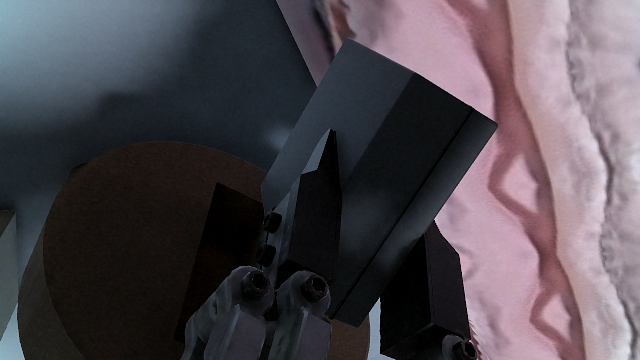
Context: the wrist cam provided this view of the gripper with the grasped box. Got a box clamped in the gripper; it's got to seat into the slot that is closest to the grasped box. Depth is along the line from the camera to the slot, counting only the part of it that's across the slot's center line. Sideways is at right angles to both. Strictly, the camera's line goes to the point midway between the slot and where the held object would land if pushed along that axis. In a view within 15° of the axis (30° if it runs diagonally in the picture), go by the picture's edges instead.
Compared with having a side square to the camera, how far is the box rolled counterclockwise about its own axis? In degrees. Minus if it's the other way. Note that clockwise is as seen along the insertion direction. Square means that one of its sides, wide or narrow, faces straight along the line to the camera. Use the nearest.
21
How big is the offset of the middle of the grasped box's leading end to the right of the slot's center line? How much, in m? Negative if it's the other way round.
0.015
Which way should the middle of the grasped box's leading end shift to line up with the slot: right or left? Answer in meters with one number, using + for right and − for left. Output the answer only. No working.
-0.015
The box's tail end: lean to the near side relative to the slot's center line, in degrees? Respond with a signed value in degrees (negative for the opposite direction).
-17
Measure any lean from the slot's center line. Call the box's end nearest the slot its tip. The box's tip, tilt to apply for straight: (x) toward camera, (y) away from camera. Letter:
y
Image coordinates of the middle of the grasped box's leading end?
(300, 245)
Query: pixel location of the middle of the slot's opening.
(232, 261)
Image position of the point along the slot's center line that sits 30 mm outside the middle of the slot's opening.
(271, 212)
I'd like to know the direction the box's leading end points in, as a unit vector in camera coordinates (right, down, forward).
[-0.51, 0.83, 0.24]
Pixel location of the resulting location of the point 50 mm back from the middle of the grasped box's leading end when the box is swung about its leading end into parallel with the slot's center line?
(386, 147)
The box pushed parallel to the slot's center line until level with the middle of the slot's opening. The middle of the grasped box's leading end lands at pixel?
(262, 288)
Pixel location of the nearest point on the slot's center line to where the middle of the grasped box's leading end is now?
(267, 217)
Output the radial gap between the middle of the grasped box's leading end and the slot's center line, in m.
0.015 m
